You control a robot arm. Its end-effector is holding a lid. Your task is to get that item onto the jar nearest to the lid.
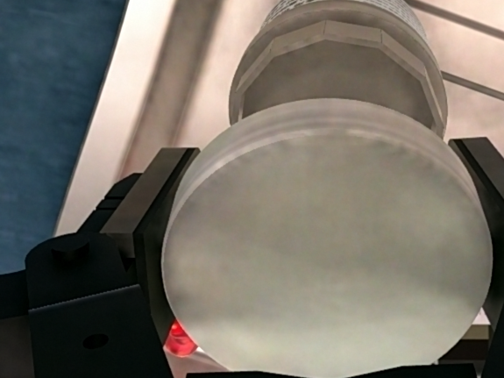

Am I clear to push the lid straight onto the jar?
No. Swing the lid's rear end 5° left and 5° to the near side, pivoting on its leading end. Then guide it straight on.
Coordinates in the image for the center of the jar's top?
(335, 135)
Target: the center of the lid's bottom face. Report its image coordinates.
(326, 233)
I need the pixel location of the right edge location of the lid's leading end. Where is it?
(479, 240)
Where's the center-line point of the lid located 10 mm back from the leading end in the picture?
(327, 273)
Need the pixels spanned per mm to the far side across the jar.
4.2
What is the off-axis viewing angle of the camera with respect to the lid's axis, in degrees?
38
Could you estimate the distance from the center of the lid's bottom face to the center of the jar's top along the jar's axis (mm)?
37.6
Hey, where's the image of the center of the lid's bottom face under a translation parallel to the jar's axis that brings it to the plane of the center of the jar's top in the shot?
(335, 135)
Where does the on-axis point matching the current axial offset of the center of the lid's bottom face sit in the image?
(325, 233)
